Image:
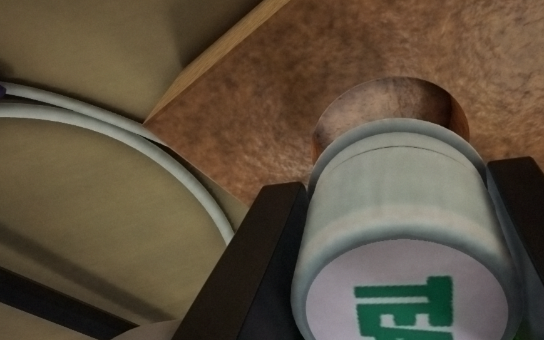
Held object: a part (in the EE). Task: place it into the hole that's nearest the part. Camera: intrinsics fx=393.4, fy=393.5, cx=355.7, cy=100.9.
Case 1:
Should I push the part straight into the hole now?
No. Swing the part's tail end 7.0 degrees to the right and 7.1 degrees away from the viewer, pivoting on its leading end. Move the part 6 mm away from the viewer. Then guide it straight in.

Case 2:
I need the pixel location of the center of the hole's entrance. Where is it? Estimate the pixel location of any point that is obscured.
x=391, y=149

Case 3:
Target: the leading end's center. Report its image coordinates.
x=398, y=199

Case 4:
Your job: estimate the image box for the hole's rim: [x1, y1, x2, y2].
[310, 76, 469, 209]

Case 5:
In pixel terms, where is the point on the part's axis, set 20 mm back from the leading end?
x=404, y=292

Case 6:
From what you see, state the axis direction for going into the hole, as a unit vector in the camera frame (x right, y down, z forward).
[-0.09, -0.47, 0.88]

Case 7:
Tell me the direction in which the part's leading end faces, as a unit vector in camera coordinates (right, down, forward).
[0.06, -0.40, 0.92]

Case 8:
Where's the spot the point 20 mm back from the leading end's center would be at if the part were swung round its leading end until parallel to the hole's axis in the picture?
x=425, y=301

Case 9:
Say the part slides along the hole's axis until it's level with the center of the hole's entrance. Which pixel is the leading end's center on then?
x=380, y=130
